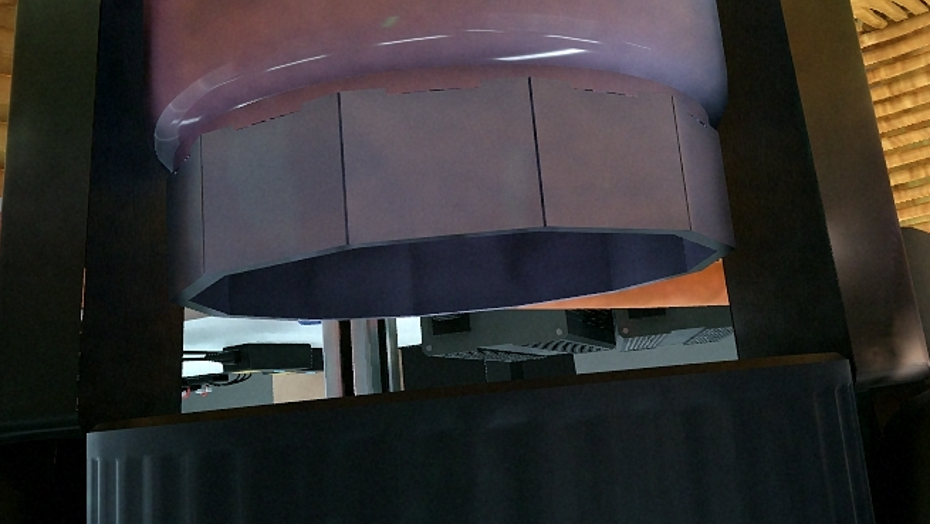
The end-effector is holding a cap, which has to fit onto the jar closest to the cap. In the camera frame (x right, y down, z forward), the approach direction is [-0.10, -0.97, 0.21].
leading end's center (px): [477, 388]
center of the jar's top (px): [459, 286]
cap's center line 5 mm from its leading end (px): [483, 458]
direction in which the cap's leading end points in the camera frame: [-0.09, -0.98, 0.19]
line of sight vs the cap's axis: 89 degrees

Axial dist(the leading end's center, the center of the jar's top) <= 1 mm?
no
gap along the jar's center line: 9 mm
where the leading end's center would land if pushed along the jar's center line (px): [466, 271]
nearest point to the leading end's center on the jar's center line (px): [469, 391]

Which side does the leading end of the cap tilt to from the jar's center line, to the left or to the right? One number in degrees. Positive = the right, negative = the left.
+1

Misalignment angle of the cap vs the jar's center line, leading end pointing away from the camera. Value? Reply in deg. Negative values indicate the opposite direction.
-1

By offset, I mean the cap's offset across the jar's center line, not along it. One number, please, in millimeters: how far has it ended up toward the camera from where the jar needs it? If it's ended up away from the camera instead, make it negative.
+8 mm

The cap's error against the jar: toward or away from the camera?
Toward
